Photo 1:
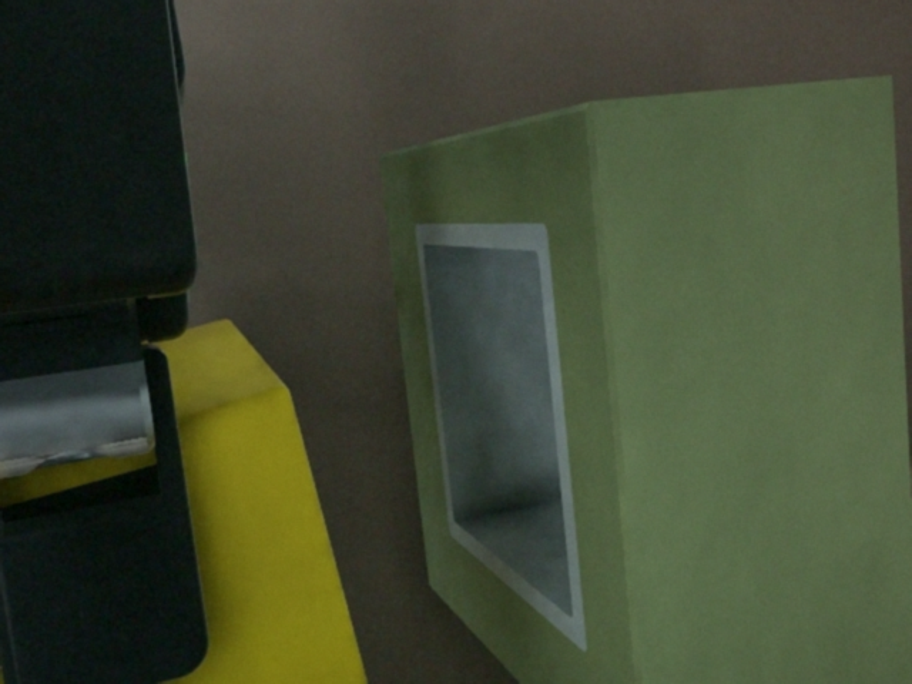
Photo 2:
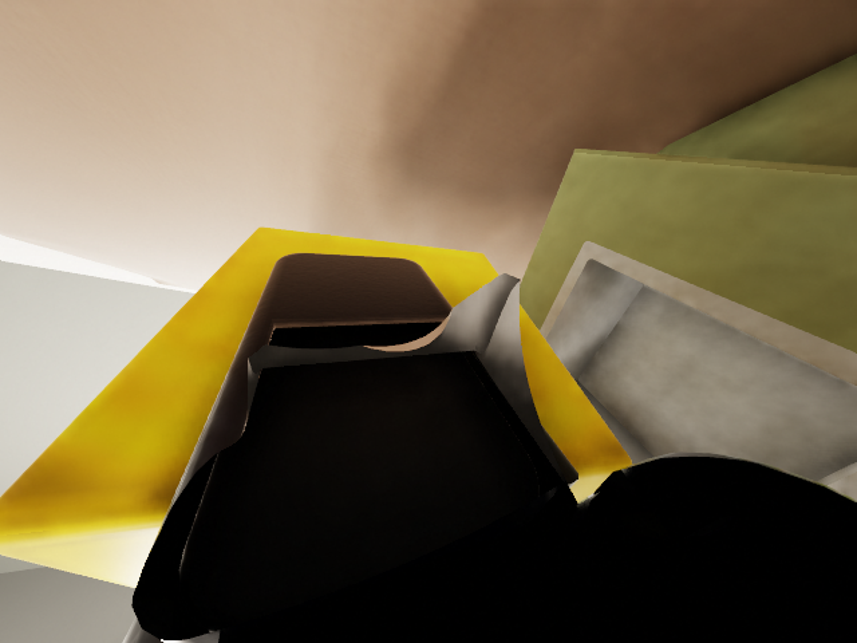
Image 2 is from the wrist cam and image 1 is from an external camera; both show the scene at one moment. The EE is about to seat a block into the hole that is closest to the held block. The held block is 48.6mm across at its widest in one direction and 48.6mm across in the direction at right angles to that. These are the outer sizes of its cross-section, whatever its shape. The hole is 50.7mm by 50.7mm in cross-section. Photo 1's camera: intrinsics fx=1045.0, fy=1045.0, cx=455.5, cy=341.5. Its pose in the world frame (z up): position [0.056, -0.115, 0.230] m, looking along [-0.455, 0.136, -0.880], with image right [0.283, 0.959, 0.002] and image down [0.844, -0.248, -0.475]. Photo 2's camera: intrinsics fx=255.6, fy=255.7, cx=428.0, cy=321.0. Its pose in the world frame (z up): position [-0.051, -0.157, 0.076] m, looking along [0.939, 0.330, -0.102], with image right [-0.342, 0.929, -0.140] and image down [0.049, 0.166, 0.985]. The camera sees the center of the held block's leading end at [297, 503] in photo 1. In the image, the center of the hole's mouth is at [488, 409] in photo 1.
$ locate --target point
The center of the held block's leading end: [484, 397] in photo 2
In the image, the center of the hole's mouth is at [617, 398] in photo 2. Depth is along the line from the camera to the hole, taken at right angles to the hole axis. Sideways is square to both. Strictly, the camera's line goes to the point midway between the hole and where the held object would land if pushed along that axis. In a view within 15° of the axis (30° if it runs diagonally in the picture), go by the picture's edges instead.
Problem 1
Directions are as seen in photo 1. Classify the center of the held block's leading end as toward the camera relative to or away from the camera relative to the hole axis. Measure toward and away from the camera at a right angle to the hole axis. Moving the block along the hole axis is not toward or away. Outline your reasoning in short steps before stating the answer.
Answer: Photo 1: leading end at [297, 503], hole at [488, 409]
Photo 2: leading end at [484, 397], hole at [617, 398]
Let g be the gap along the axis, d the offset away from photo 1's camera, and s the offset downward in photo 1
s ≈ 8.5 mm
In photo 1 it looks 29.7 mm out along the axis: 0.95 g + 0.33 d - 0.01 s = 29.7
In photo 2 it looks 24.2 mm out along the axis: 0.59 g - 0.58 d + 0.56 s = 24.2
Solving: g = 31.8 mm, d = -1.2 mm
Final answer: Toward
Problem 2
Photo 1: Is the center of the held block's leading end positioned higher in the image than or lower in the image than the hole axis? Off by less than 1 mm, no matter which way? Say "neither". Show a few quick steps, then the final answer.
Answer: Leading end at [297, 503], hole at [488, 409]
Gap along the axis ≈ 31.8 mm
Pushed straight in, it lands at [501, 462]
Its miss has a component of 54.9 px down in the image
Scale that way ≈ 6.47 px/mm
Offset = 54.9 / 6.47 = 8.5 mm
Final answer: Lower
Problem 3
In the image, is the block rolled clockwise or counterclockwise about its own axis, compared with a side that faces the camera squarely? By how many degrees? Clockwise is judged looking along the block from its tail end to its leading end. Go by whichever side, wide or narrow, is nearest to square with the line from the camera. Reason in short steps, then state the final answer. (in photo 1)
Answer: Across its leading end, its midline runs from [254, 345] to [337, 647]
Square to the camera, that would run from [247, 344] to [349, 666]
So it's rolled about 22° clockwise
Final answer: Clockwise, 22 degrees
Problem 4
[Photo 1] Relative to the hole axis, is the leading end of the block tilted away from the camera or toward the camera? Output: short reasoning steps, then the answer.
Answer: If it were straight, the block would be seen about 82° from end-on
It's seen about 84° from end-on
Its tail end leans 84 - 82 = 2° away from the camera, so its leading end points toward the camera
Final answer: Toward
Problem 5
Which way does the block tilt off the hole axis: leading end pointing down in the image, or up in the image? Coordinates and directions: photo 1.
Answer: Up
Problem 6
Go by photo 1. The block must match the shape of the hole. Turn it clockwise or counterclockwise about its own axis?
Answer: Counterclockwise
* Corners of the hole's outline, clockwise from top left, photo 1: [422, 244], [537, 250], [573, 620], [453, 521]
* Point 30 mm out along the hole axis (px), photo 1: [299, 443]
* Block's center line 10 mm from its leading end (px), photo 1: [230, 525]
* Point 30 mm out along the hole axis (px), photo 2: [515, 418]
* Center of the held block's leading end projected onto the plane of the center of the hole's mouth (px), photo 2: [585, 381]
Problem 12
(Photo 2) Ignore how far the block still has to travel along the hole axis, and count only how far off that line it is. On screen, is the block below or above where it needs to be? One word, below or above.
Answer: above
